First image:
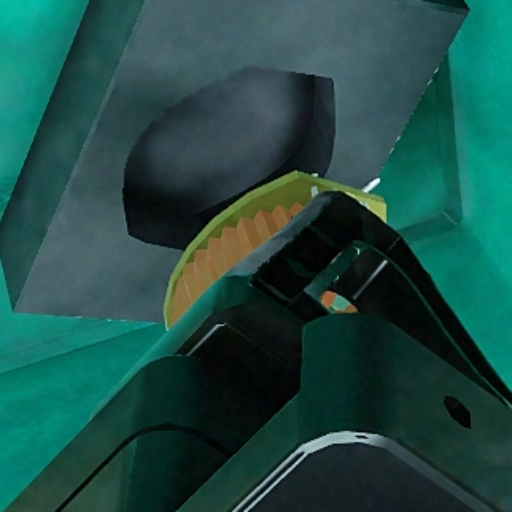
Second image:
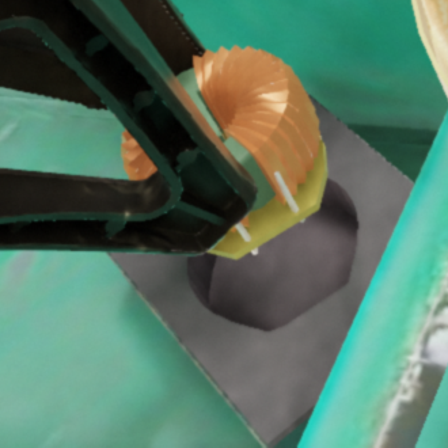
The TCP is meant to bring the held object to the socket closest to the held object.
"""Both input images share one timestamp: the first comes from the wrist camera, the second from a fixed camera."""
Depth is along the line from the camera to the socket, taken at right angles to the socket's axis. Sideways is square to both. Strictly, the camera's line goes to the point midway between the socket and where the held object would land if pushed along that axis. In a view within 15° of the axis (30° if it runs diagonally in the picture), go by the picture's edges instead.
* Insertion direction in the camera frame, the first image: [-0.30, -0.63, 0.72]
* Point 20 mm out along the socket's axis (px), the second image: (224, 169)
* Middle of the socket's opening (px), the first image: (230, 165)
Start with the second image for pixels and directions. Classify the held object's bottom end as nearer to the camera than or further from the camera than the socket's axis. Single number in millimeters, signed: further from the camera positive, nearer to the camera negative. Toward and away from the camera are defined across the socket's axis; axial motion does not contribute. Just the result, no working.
-1.1
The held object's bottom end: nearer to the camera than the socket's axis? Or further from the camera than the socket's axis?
Nearer
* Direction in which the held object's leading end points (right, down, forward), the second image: [0.38, 0.64, 0.66]
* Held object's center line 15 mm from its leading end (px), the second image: (203, 112)
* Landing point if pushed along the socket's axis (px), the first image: (237, 174)
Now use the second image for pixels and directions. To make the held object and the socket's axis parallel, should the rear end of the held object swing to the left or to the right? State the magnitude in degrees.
0°
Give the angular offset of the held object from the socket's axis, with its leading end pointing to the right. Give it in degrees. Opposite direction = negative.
0
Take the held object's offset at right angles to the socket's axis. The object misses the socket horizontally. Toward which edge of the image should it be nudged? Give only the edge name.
left
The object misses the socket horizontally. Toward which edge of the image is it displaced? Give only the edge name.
right
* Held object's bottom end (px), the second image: (241, 172)
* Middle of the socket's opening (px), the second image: (270, 243)
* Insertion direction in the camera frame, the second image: [0.38, 0.65, 0.66]
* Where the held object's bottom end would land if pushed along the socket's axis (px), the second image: (283, 241)
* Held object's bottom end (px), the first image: (273, 264)
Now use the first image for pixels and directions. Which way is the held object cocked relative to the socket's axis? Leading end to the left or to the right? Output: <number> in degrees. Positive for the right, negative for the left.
0
